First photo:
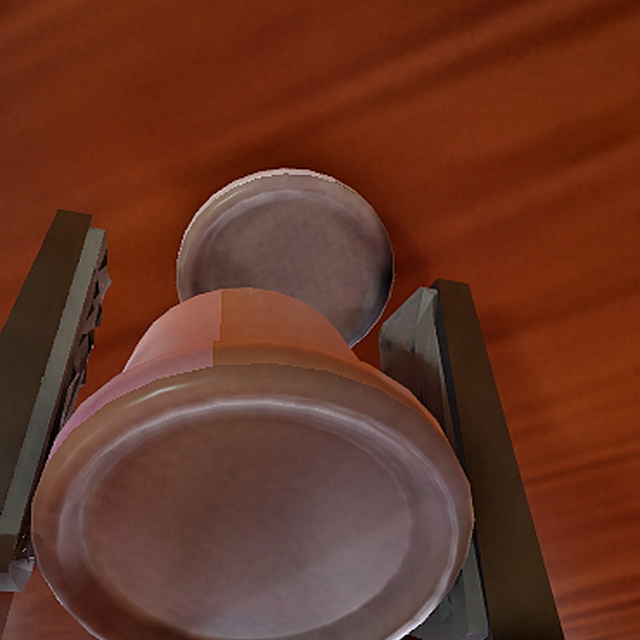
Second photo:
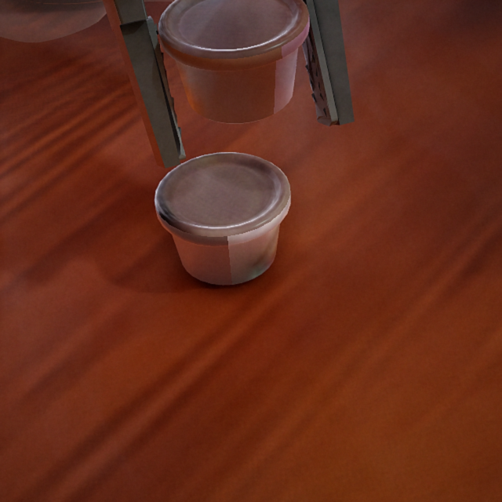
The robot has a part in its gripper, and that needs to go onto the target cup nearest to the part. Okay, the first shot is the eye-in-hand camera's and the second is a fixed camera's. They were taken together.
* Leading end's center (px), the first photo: (240, 382)
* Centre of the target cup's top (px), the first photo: (285, 282)
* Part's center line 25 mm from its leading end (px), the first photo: (250, 548)
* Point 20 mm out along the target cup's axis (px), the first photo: (297, 340)
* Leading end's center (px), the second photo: (240, 95)
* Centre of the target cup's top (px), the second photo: (222, 190)
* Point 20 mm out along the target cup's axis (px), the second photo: (216, 135)
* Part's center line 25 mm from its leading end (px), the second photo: (233, 18)
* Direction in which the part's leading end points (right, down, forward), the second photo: [0.08, 0.75, 0.66]
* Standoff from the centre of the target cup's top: 30 mm
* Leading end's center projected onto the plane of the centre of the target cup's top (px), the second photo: (247, 179)
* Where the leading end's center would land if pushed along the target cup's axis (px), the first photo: (236, 282)
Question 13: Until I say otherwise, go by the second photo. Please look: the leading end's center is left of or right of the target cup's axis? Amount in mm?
Right, 8 mm
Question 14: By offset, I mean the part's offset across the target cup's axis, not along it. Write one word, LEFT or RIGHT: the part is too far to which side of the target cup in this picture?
RIGHT
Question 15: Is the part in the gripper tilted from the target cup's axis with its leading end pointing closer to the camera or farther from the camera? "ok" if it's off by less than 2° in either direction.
ok
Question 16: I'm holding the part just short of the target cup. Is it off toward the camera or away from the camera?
It's off away from the camera.
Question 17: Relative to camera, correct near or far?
Near
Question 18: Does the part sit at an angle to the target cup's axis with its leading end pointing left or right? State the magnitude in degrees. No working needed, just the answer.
Right, 1°
